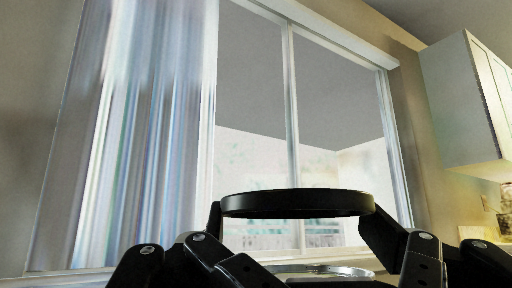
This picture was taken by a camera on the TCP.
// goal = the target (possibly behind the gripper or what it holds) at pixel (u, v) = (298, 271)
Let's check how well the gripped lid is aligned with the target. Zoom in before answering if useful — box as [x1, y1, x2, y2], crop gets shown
[170, 8, 450, 288]
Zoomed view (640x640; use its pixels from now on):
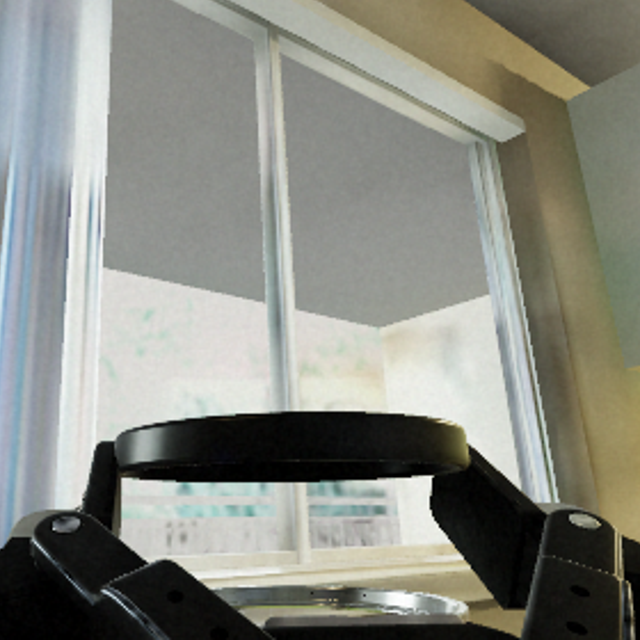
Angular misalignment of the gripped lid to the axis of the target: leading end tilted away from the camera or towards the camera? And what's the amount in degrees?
0 degrees
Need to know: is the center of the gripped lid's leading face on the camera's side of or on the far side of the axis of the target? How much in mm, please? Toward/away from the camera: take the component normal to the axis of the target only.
Can't tell exactly from this view: probably between 12 mm to the camera's side and 6 mm to the far side. I'd look again from closer, or from another side.
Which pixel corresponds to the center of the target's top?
[293, 601]
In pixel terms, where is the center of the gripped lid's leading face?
[286, 474]
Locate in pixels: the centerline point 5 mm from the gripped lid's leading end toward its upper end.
[285, 453]
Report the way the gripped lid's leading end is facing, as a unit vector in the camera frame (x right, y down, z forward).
[0.01, 0.95, -0.31]
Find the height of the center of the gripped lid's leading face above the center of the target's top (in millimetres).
28 mm
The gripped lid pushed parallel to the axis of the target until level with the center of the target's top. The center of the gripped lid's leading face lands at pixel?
[292, 604]
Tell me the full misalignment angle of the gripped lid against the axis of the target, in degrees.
0 degrees
